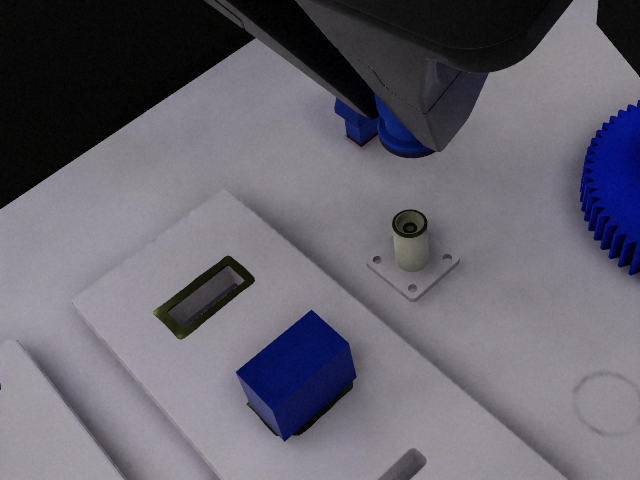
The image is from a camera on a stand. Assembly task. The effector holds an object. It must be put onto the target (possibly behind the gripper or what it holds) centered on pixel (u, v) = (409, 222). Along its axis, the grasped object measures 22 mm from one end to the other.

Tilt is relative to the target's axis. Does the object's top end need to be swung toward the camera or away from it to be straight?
The top end needs to be swung away from the camera.
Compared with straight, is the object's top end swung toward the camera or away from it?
The top end is swung toward the camera.
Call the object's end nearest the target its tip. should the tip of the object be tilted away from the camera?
no
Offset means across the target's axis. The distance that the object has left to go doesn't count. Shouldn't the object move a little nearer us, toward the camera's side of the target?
No
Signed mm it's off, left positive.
-2.3 mm
